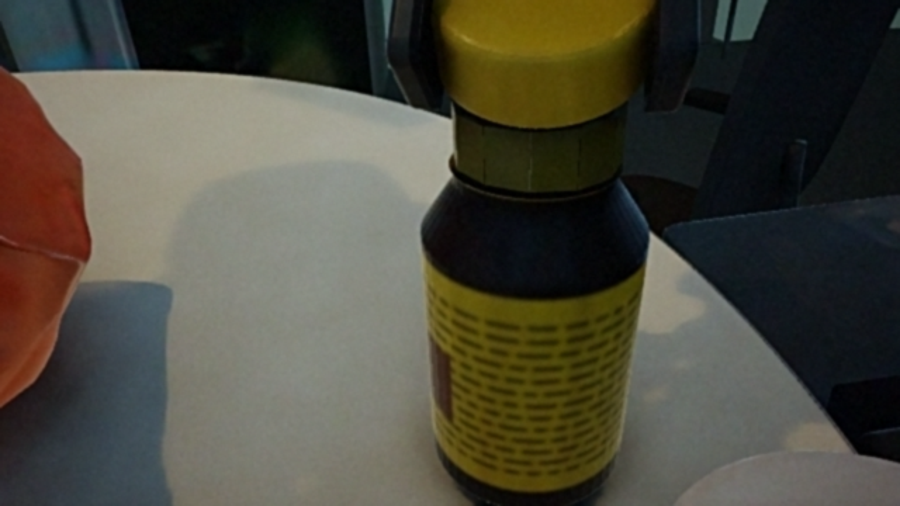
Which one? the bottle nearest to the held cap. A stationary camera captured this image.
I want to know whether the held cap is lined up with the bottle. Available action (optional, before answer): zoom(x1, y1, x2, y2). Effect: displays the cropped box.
zoom(370, 0, 720, 350)
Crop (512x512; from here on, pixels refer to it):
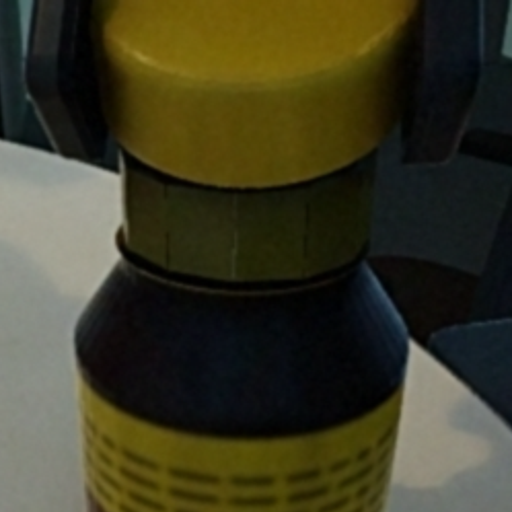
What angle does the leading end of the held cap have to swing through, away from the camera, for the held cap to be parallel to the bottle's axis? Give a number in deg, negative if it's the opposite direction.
-23
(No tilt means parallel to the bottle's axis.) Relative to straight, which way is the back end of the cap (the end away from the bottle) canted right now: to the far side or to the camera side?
Camera side
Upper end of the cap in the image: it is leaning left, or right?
left
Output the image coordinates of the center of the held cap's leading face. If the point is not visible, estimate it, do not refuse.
(252, 87)
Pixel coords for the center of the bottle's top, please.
(245, 146)
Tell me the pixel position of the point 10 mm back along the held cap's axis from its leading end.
(251, 23)
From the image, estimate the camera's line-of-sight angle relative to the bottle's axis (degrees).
72°
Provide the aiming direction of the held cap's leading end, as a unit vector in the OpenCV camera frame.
[0.12, 0.59, 0.80]
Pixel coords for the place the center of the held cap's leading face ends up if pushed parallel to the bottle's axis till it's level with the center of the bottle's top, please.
(250, 147)
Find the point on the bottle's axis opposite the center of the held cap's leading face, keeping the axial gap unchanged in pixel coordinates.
(247, 87)
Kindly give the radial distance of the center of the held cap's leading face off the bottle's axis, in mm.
0.8 mm
